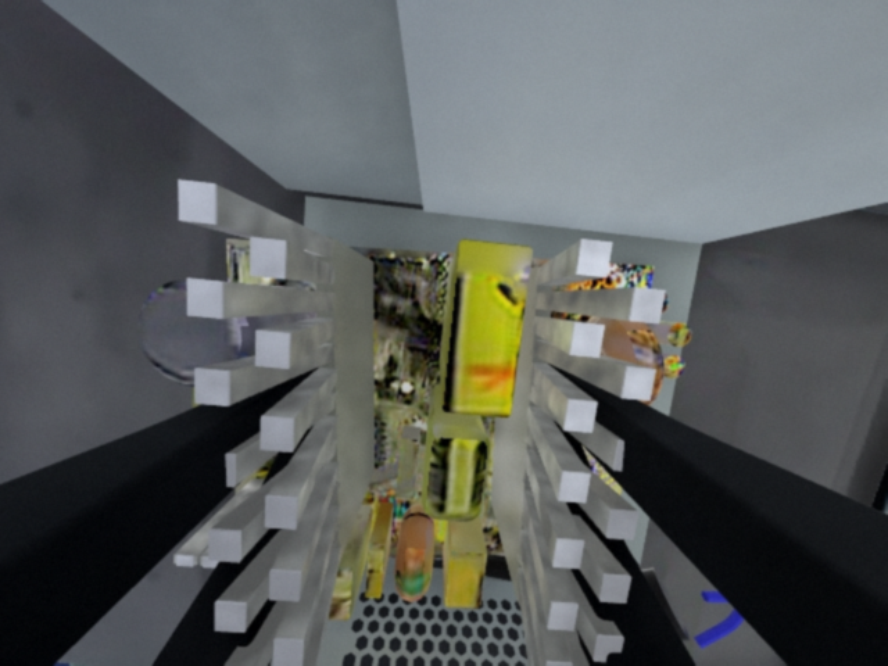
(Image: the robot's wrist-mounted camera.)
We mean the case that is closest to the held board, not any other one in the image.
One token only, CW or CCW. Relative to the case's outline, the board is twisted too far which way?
CCW
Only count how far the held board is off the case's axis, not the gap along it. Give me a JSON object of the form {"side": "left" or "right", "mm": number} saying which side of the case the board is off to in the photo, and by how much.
{"side": "left", "mm": 18.0}
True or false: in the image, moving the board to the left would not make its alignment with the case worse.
False
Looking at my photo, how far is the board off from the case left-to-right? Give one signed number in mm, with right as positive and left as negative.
-18.0 mm
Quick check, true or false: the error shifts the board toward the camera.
True
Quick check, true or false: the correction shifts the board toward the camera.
False
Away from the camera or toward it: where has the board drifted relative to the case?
Toward it
